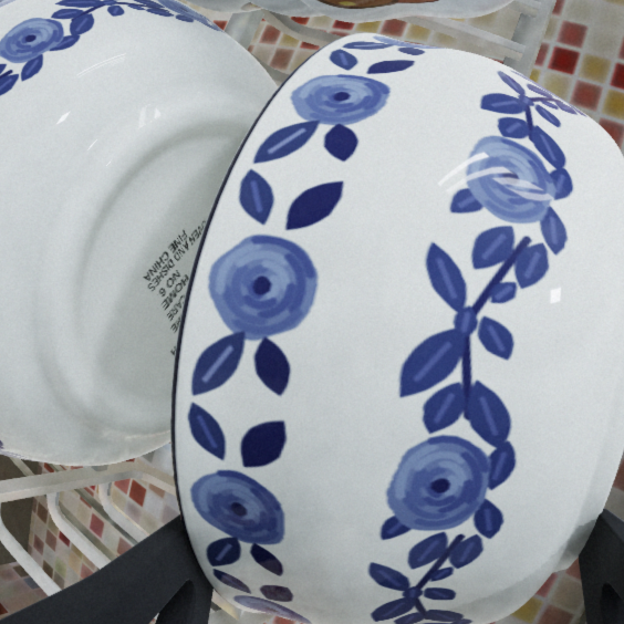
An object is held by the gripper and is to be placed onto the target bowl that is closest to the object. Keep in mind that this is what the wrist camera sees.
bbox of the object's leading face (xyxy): [165, 35, 436, 608]
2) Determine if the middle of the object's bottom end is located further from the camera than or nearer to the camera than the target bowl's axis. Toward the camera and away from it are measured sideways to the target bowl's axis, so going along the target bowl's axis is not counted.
further
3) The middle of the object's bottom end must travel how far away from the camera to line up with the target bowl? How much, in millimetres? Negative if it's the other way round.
-27.5
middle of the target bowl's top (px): [202, 278]
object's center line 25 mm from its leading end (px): [444, 352]
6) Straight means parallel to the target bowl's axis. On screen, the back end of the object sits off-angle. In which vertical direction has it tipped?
Up
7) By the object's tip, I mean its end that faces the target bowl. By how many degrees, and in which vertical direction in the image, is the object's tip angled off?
9.8° down
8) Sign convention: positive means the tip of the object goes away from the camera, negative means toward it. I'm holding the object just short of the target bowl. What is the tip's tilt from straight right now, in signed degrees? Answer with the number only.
-2.8
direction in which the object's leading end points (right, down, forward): [-0.93, -0.21, 0.30]
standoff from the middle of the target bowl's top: 33.0 mm
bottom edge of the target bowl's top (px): [140, 439]
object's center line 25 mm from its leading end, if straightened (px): [437, 367]
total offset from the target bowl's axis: 27.6 mm
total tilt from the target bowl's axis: 10.1 deg
